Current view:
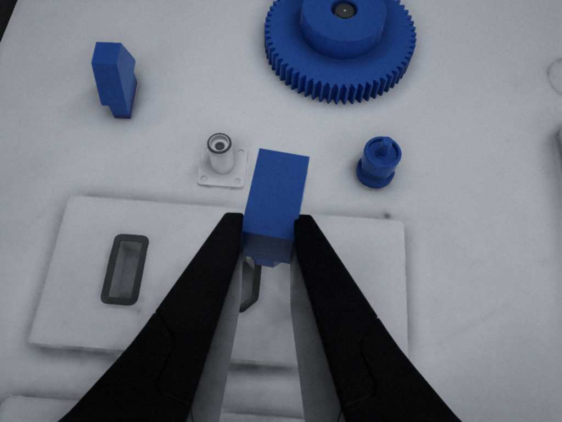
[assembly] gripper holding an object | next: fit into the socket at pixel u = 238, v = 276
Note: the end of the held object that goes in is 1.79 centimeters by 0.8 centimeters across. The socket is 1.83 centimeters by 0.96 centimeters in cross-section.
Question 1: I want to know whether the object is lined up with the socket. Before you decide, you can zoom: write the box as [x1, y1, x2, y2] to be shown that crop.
[190, 170, 370, 350]
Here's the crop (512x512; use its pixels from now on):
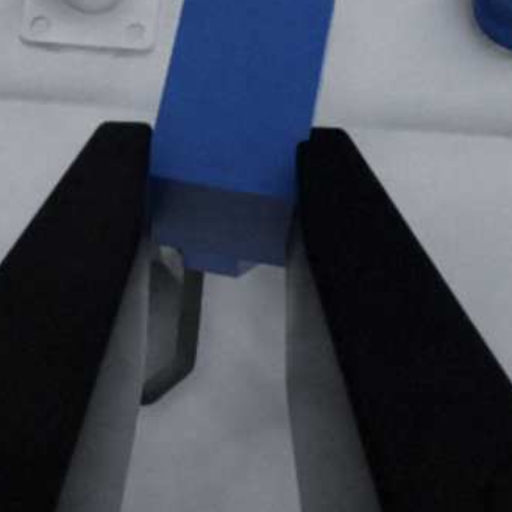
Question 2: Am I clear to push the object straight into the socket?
Not yet. Twist the object 8° counterclockwise, as seen from its tail end. Move the object 11.6 mm left and 1.8 mm towards the camera. Then slide it straight in.
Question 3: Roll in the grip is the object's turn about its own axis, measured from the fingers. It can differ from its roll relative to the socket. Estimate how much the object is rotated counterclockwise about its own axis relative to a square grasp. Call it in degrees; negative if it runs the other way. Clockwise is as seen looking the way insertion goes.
-10
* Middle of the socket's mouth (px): [137, 304]
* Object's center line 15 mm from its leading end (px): [243, 126]
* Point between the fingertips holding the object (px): [207, 170]
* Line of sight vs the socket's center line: 18°
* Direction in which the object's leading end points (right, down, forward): [-0.03, 0.40, 0.92]
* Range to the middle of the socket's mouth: 16.3 cm
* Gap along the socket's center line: 28.7 mm
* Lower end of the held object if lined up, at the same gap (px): [121, 214]
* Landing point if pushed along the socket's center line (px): [237, 281]
